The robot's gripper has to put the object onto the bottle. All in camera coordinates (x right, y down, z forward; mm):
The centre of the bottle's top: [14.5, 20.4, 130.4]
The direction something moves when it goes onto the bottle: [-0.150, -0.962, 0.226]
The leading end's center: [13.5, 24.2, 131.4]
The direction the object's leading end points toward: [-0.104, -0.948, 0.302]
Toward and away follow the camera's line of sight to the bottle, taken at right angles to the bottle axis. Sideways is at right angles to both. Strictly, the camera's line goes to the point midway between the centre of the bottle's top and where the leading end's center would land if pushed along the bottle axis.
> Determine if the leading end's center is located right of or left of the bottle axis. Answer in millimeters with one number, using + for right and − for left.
-1.7
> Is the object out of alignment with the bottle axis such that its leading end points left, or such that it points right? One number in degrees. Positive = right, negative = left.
+2
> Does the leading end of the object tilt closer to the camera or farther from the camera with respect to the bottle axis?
farther
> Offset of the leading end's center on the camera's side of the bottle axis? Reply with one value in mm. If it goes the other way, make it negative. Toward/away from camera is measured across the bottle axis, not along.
-1.6
